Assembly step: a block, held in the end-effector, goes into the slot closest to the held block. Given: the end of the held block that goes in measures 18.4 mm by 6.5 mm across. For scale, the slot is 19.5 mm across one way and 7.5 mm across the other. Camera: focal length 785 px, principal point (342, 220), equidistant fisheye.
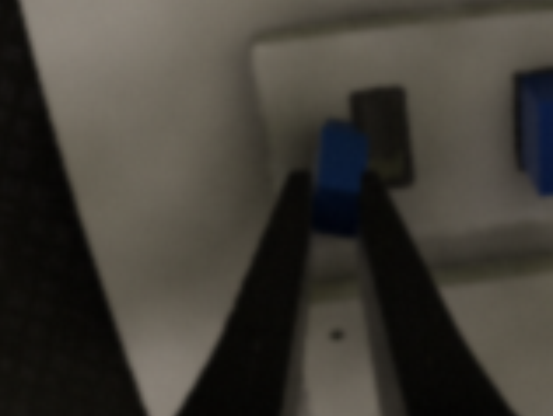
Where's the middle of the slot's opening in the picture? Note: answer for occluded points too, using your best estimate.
(382, 140)
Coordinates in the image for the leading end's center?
(333, 159)
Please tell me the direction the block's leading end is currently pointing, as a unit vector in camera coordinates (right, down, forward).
[-0.04, -0.46, 0.89]
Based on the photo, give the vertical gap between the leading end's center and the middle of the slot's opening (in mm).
2
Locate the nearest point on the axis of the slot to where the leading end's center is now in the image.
(383, 143)
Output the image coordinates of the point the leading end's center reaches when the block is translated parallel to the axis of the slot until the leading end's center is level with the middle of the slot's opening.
(332, 156)
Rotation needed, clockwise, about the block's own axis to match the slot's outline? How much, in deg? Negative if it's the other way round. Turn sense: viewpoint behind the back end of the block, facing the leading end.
-19.0
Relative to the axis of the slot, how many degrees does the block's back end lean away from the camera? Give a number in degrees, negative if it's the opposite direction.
-1.5
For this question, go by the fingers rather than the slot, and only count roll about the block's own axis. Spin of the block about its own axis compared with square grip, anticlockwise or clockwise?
Clockwise
